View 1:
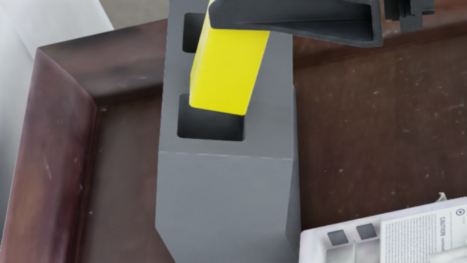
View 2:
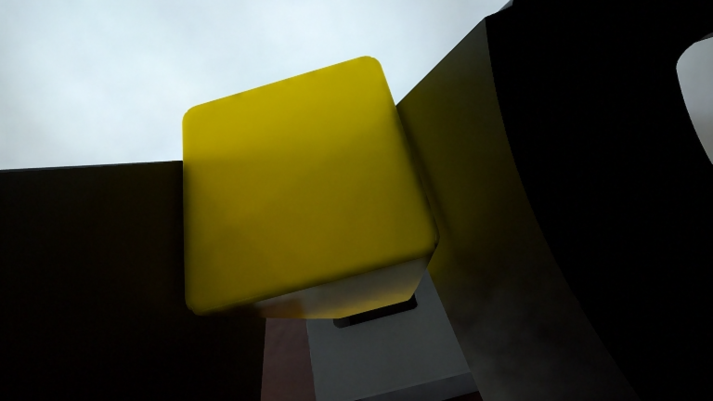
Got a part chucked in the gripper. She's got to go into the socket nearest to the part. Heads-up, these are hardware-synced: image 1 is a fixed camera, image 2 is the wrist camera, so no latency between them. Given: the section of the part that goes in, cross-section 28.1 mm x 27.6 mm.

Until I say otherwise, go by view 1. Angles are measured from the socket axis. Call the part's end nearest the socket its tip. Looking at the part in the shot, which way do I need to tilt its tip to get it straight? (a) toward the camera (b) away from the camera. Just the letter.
b
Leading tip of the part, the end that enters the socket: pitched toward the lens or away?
Toward the lens
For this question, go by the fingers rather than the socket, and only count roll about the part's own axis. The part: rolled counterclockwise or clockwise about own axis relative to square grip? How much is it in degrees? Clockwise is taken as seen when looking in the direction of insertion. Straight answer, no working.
counterclockwise, 1°
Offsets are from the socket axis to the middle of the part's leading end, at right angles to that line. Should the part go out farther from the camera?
No
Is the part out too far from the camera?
Yes
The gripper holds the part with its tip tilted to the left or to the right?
The tip is tilted to the left.
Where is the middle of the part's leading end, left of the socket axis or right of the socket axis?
right
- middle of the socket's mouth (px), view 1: [211, 117]
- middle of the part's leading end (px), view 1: [217, 94]
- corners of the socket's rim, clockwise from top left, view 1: [179, 93], [246, 97], [245, 141], [176, 137]
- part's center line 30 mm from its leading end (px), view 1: [230, 45]
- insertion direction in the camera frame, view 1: [-0.06, 0.74, 0.67]
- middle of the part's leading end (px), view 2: [363, 269]
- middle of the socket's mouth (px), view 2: [367, 275]
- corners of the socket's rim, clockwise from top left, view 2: [320, 247], [395, 226], [420, 307], [334, 329]
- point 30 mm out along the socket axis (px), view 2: [350, 249]
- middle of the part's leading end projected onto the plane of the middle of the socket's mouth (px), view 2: [370, 279]
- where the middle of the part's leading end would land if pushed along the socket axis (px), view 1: [216, 116]
